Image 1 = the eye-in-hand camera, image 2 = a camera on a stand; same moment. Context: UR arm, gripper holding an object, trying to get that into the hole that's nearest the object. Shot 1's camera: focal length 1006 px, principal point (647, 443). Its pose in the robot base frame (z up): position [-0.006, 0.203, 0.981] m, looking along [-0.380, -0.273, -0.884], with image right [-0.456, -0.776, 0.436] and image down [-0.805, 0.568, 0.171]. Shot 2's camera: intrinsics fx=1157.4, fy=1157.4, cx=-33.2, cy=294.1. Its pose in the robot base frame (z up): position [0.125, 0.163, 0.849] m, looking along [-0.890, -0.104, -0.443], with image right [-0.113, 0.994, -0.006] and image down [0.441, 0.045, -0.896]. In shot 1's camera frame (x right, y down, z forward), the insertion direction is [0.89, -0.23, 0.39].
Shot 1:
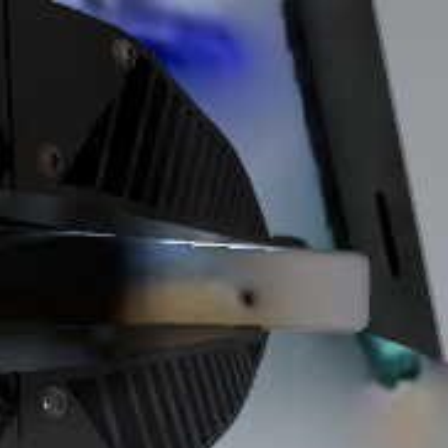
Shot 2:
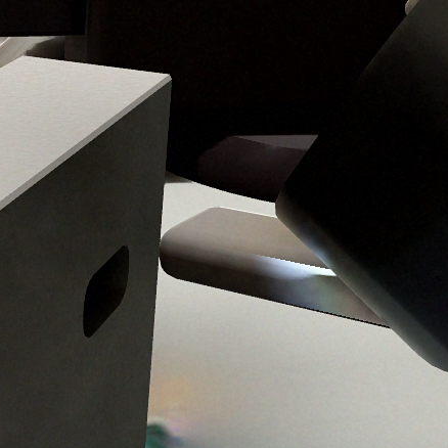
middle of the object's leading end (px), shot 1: (368, 293)
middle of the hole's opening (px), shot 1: (387, 235)
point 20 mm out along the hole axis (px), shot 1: (283, 251)
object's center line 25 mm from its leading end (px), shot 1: (229, 286)
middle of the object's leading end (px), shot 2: (180, 238)
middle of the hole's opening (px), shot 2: (106, 290)
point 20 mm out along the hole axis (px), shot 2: (244, 320)
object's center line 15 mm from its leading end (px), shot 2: (274, 257)
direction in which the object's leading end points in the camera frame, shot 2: [-0.75, -0.21, 0.63]
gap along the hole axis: 7.1 mm
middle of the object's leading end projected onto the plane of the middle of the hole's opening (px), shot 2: (134, 229)
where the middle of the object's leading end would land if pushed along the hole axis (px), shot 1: (404, 286)
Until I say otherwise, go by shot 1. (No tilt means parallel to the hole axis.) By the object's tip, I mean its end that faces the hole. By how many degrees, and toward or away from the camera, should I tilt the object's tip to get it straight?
6 degrees, toward the camera.
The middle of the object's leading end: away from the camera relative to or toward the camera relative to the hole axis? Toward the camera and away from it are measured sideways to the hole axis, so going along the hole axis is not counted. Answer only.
toward
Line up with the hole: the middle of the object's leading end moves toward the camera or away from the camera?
away
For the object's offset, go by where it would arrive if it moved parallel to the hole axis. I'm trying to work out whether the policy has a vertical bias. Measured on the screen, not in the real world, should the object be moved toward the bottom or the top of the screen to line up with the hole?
Top
